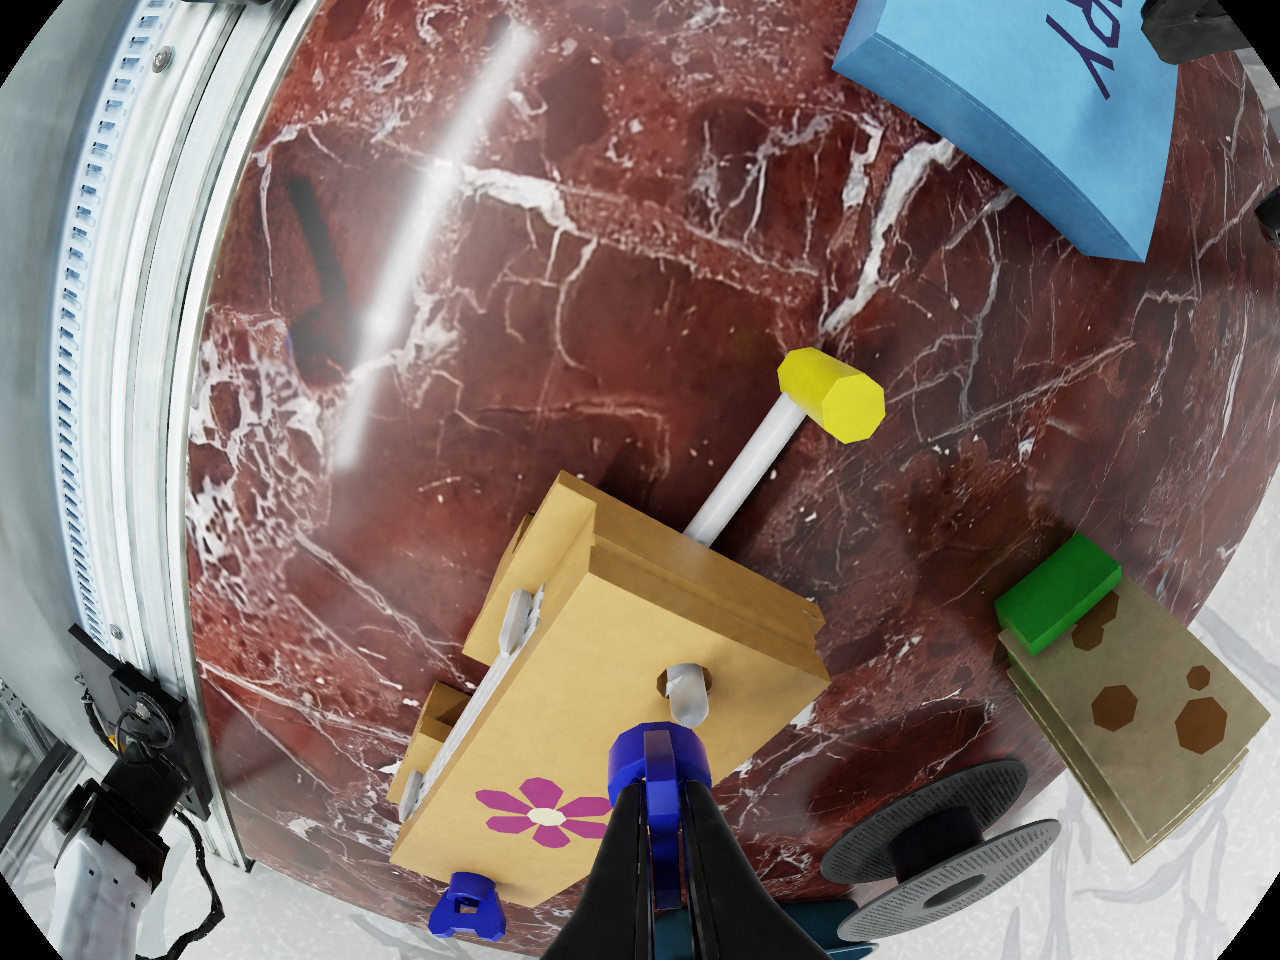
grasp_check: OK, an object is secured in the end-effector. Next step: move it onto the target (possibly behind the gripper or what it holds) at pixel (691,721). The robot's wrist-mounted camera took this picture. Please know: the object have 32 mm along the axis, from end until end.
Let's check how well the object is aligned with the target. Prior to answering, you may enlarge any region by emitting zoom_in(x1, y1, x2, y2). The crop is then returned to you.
zoom_in(570, 690, 780, 900)
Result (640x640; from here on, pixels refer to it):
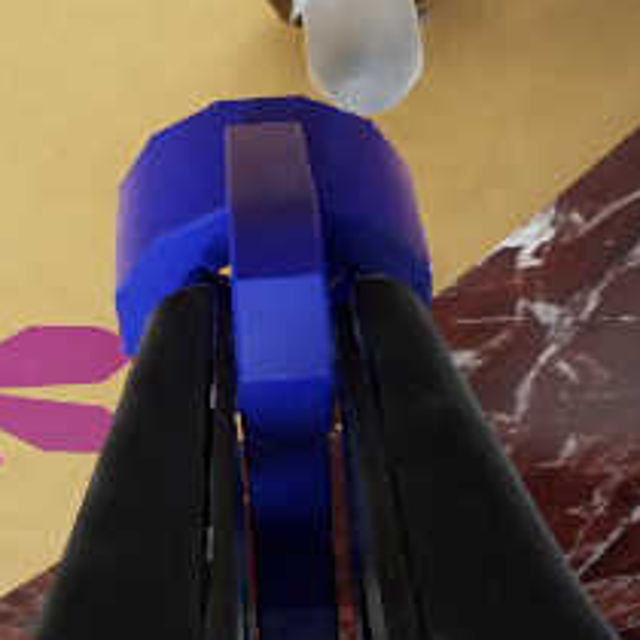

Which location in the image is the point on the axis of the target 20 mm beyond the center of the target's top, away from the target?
[398, 305]

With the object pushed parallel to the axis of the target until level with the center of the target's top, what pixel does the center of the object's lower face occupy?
[258, 100]

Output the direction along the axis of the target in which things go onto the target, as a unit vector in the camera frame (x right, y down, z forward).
[-0.03, -0.40, 0.92]

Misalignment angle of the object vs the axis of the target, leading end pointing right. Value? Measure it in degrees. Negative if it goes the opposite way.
-1

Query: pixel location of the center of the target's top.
[369, 95]

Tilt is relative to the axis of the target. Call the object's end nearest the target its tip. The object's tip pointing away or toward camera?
away

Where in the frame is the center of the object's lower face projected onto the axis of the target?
[383, 196]

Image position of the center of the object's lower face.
[265, 202]

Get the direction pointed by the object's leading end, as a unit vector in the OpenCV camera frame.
[-0.02, -0.18, 0.98]
